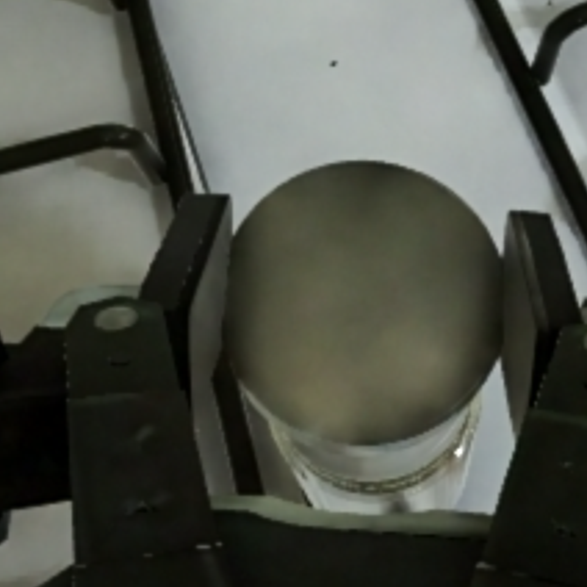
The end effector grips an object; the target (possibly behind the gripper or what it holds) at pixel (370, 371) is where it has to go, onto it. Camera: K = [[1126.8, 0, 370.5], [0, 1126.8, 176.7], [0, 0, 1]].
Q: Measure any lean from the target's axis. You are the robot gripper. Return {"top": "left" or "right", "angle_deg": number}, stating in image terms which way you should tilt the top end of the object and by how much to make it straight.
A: {"top": "left", "angle_deg": 4.4}

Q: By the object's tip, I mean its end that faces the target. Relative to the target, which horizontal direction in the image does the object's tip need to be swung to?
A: Right

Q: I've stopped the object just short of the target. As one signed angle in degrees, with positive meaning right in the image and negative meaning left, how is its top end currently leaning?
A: 4.4°

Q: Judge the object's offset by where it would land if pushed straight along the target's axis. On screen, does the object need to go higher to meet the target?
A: No

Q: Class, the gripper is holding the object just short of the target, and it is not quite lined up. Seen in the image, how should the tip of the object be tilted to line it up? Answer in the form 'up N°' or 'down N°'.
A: down 3.6°
